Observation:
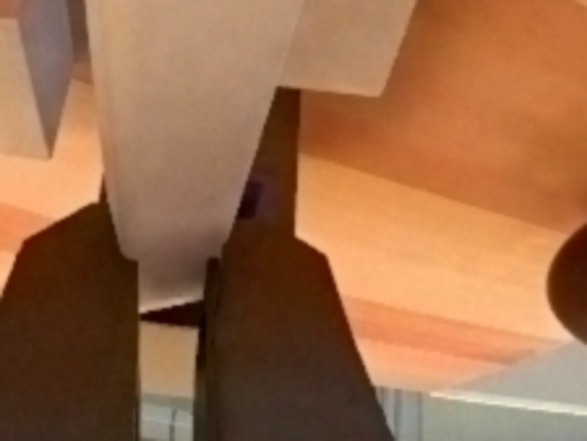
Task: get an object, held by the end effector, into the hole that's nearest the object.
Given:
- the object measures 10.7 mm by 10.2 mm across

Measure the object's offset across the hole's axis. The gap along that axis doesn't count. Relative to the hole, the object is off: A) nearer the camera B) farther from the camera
A
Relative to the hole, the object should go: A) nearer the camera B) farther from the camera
B
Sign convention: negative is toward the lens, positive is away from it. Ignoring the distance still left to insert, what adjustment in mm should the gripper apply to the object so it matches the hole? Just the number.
9.3
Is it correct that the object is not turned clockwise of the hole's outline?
Yes
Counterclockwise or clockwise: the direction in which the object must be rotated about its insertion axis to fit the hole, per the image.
clockwise
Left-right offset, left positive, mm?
5.2 mm
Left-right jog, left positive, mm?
-5.2 mm
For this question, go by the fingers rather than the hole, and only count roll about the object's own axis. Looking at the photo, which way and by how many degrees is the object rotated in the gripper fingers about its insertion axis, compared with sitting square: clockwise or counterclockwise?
counterclockwise, 14°
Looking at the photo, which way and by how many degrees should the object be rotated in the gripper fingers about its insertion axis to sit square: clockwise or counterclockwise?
clockwise, 14°
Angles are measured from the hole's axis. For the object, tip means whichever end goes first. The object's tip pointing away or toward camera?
away
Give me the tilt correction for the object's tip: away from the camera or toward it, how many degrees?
Toward the camera, 7°
